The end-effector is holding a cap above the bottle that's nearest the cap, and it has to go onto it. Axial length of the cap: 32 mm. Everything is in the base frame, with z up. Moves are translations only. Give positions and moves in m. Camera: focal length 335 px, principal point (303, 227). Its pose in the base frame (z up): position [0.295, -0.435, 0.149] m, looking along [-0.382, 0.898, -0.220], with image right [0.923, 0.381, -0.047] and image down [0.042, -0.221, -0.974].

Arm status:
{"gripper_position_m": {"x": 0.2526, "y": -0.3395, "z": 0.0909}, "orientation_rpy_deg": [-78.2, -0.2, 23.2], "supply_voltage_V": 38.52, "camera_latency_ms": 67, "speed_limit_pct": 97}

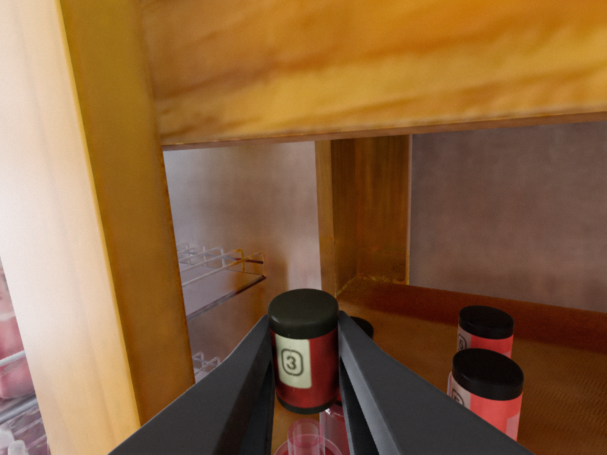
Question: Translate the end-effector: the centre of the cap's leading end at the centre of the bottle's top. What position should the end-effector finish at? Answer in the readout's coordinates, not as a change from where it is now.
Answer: {"x": 0.2506, "y": -0.3387, "z": 0.0720}
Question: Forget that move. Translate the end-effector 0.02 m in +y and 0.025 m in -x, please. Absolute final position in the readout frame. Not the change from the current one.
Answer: {"x": 0.2276, "y": -0.3195, "z": 0.0909}
